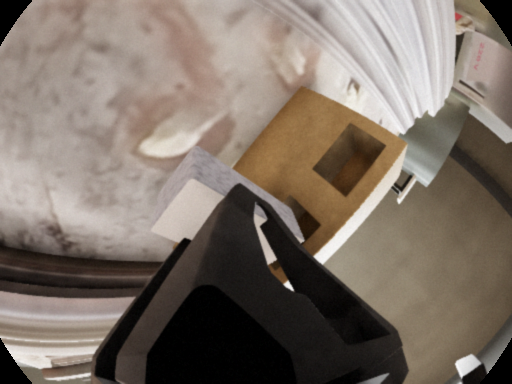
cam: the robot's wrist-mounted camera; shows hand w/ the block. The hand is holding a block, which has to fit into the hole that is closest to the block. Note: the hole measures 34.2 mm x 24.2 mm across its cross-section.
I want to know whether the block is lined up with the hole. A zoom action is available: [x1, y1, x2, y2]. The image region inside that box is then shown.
[160, 140, 390, 370]
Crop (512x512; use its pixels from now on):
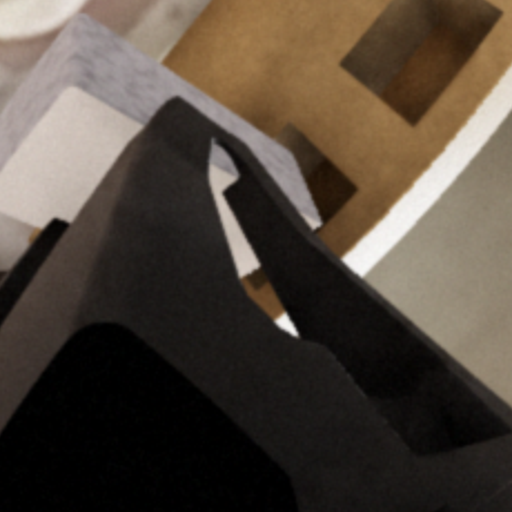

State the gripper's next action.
Swing the block's back end 13° toward the bottom of the picture and 16° toward the viewer, pivoting on its leading end. Twist it 13° anticlockwise, as seen from its back end. Move the block 4.5 mm toward the top of the picture. Then push it straight in.

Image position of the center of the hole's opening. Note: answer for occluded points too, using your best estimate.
(274, 206)

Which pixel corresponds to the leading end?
(258, 224)

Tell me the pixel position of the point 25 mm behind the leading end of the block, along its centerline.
(175, 184)

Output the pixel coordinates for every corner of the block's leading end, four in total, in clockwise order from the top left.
(205, 223), (295, 154), (324, 223), (220, 292)

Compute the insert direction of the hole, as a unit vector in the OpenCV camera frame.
[0.54, 0.25, 0.81]

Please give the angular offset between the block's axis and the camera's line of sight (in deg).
45

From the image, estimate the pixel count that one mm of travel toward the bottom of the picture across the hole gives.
4.2

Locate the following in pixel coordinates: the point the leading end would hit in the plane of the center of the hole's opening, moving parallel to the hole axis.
(268, 225)

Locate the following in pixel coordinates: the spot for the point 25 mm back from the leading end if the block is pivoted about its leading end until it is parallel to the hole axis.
(195, 217)
